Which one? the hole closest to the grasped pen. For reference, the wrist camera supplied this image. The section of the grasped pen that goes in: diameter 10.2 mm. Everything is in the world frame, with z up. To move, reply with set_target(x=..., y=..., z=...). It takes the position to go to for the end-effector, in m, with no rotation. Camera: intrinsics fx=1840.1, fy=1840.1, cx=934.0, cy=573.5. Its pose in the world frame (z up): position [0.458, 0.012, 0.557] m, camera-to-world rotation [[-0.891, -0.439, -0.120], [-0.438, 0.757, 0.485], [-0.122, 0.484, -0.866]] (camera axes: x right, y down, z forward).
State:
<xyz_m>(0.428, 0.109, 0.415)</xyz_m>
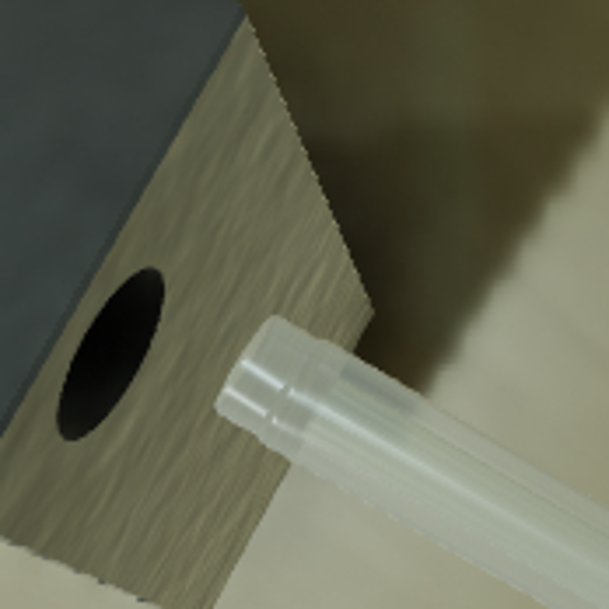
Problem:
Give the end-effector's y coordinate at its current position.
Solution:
0.109
